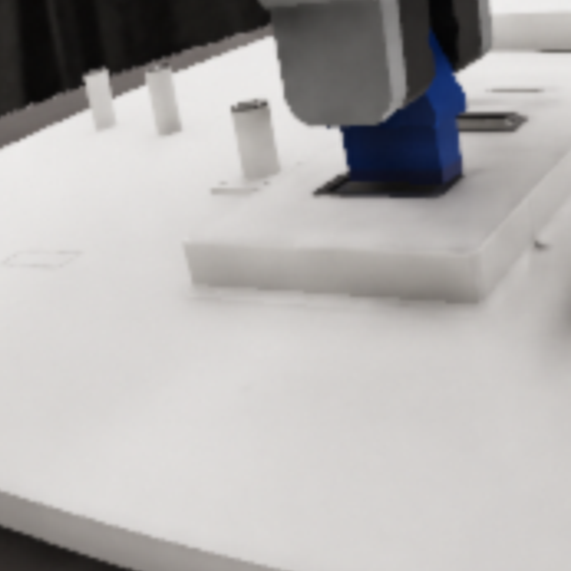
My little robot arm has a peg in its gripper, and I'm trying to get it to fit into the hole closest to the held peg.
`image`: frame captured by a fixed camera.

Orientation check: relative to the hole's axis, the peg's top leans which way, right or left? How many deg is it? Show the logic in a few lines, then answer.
Lower end at (405, 175)
10 mm back along its center line: (396, 117)
If it were straight, that would be at (397, 117)
The difference has a component of 1.9 px left
At about 6.24 px/mm, that's 1.9 / 6.24 = 0.3 mm
Its top leans asin(0.3 / 10) = 2° that way, so its lower end points right
Answer: Left, 2°
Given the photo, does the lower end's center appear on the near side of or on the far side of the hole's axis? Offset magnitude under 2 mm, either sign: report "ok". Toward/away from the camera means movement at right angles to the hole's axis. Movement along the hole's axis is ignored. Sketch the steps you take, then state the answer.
Lower end at (405, 175), hole at (386, 184)
Gap along the axis ≈ 0.8 mm
Pushed straight in, it lands at (406, 180)
Its miss has a component of 0.5 px to the far side
Scale that way ≈ 1.84 px/mm
Offset = 0.5 / 1.84 = 0.3 mm
Answer: ok
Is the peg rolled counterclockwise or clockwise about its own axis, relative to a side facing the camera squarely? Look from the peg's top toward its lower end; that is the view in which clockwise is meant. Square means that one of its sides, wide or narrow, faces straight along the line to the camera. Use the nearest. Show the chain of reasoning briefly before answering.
Across its lower end, its midline runs from (360, 175) to (454, 177)
Square to the camera, that would run from (350, 186) to (461, 165)
So it's rolled about 35° clockwise
Answer: Clockwise
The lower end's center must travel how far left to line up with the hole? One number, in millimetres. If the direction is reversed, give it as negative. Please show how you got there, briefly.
Lower end at (405, 175), hole at (386, 184)
Gap along the axis ≈ 0.8 mm
Pushed straight in, it lands at (406, 180)
Its miss has a component of 20.1 px right
Scale that way ≈ 6.09 px/mm
Offset = 20.1 / 6.09 = 3.3 mm
Answer: 3.3
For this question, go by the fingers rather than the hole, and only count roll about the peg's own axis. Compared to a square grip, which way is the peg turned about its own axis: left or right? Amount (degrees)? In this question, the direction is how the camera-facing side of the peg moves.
Left, 5°
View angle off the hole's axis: 73°
